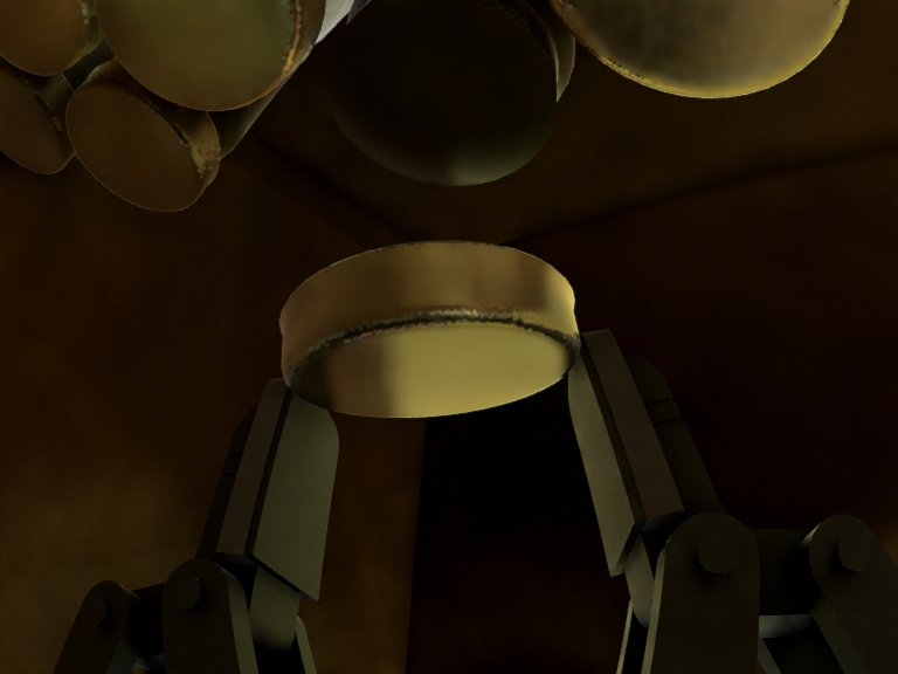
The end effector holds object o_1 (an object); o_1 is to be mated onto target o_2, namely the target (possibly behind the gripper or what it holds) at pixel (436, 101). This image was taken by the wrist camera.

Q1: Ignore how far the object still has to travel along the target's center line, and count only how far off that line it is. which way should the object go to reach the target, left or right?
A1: left
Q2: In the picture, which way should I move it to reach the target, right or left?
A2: left
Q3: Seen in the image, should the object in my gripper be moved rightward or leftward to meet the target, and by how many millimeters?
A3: Leftward, 9.6 mm
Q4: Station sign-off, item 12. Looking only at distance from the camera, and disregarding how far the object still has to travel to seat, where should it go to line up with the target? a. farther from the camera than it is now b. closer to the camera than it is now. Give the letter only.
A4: b
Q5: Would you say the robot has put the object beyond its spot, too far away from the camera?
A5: Yes
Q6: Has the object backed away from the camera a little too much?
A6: Yes
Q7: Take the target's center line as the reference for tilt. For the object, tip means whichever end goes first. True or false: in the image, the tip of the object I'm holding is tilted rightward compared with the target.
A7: False
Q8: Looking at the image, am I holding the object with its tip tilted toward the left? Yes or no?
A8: Yes
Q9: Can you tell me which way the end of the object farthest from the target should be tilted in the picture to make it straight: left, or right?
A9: Left
